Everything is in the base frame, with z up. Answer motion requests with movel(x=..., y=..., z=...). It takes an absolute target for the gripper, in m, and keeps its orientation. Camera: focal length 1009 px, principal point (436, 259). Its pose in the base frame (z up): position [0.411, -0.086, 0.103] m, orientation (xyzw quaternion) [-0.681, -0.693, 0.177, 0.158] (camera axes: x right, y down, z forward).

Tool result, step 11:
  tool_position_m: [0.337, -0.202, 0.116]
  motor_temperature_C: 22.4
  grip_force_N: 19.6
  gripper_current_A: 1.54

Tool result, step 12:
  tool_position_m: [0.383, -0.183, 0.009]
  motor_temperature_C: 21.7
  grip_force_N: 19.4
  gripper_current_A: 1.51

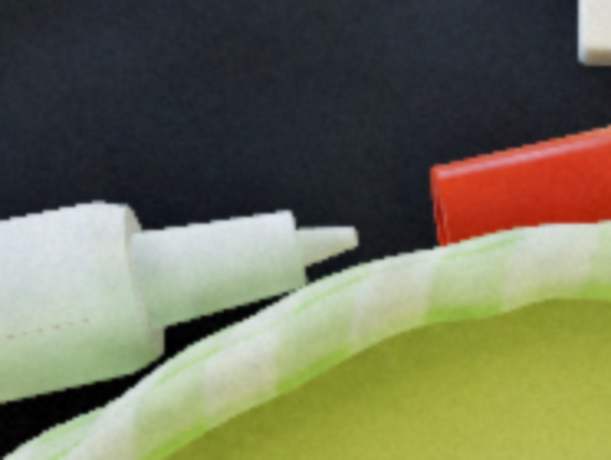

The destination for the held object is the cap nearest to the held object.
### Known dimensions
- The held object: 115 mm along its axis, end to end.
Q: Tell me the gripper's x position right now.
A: 0.383
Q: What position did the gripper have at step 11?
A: [0.337, -0.202, 0.116]
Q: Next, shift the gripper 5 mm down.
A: movel(x=0.383, y=-0.183, z=0.004)
